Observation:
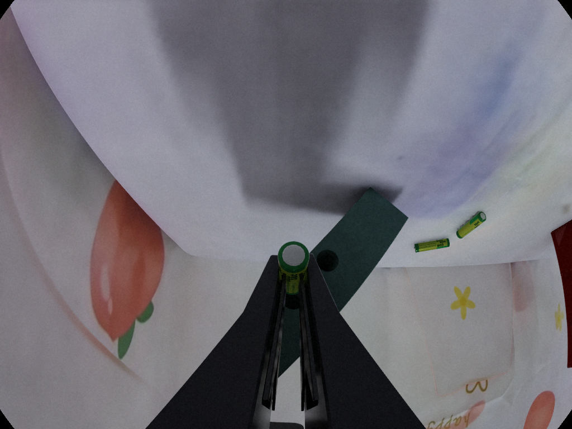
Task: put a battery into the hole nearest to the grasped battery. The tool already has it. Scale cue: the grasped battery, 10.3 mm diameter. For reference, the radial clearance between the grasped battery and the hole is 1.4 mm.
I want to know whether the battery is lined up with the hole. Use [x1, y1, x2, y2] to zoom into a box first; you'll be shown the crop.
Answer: [240, 260, 340, 360]
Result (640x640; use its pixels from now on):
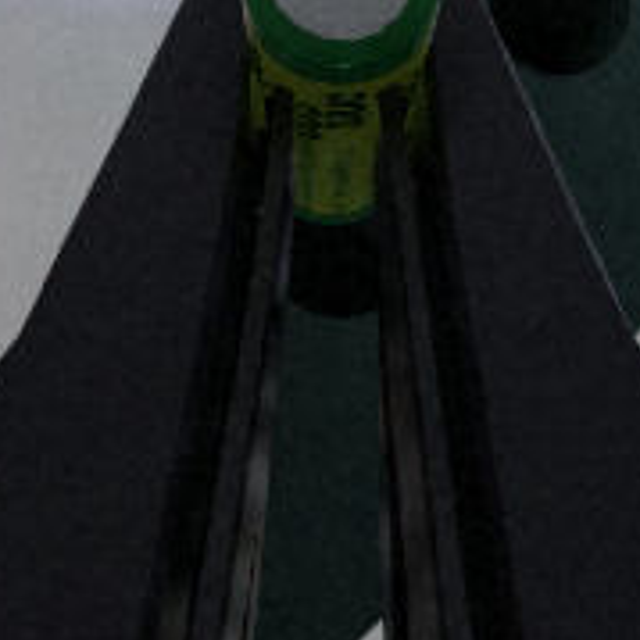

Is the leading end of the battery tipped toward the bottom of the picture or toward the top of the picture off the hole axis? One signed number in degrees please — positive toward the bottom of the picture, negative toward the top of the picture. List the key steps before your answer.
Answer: Leading end at [331, 162]
30 mm back along its center line: [338, 49]
If it were straight, that would be at [374, 61]
The difference has a component of 12.1 px toward the top of the picture
At about 16.45 px/mm, that's 12.1 / 16.45 = 0.7 mm
Its tail end leans asin(0.7 / 30) = 1° that way, so its leading end points toward the bottom of the picture
Answer: 1

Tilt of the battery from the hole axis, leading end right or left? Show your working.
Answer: Leading end at [331, 162]
30 mm back along its center line: [338, 49]
If it were straight, that would be at [374, 61]
The difference has a component of 35.7 px left
At about 17.12 px/mm, that's 35.7 / 17.12 = 2.1 mm
Its tail end leans asin(2.1 / 30) = 4° that way, so its leading end points right
Answer: Right

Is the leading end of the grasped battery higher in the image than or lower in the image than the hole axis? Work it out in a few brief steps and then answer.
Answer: Leading end at [331, 162], hole at [340, 240]
Gap along the axis ≈ 11.4 mm
Pushed straight in, it lands at [320, 189]
Its miss has a component of 51.4 px toward the top of the picture
Scale that way ≈ 11.64 px/mm
Offset = 51.4 / 11.64 = 4.4 mm
Answer: Higher
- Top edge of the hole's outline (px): [339, 165]
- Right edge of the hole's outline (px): [418, 240]
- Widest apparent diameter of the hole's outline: 157 px
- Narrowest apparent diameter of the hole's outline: 151 px
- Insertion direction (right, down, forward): [-0.06, 0.47, 0.88]
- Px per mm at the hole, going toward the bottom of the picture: 11.7
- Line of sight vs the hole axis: 10 deg
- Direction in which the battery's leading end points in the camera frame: [0.01, 0.50, 0.87]
